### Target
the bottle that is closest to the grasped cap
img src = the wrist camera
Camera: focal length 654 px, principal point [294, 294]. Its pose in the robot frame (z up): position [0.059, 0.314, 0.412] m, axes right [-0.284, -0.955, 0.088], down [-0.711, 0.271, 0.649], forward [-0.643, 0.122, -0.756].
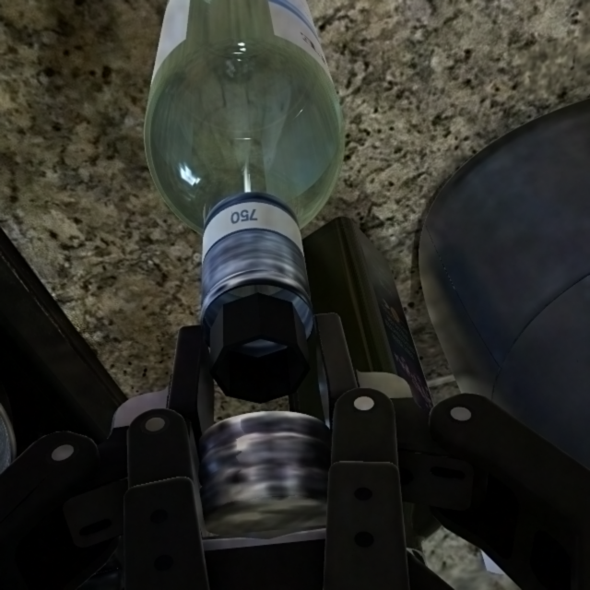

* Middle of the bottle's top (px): [260, 370]
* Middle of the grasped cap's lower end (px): [265, 438]
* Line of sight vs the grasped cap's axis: 68°
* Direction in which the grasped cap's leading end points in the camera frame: [-0.08, -0.82, 0.56]
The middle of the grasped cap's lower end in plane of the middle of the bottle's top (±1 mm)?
No
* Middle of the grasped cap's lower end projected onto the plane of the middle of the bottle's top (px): [261, 377]
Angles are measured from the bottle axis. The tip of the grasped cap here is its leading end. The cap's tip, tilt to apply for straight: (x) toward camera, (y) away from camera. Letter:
y
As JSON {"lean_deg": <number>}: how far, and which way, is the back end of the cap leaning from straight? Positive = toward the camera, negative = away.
{"lean_deg": -15}
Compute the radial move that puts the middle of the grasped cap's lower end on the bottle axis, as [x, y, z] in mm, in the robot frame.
[2.4, -0.6, 0.0]
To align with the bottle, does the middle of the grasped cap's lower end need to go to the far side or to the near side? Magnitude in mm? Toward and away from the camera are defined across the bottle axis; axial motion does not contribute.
Near side, 2.5 mm
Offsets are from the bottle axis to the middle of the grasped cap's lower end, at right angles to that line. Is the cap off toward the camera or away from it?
away
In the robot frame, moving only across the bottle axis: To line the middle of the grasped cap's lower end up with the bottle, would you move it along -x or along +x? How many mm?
+x, 2.4 mm
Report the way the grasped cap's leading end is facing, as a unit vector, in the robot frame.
[0.25, -0.08, -0.97]
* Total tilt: 15°
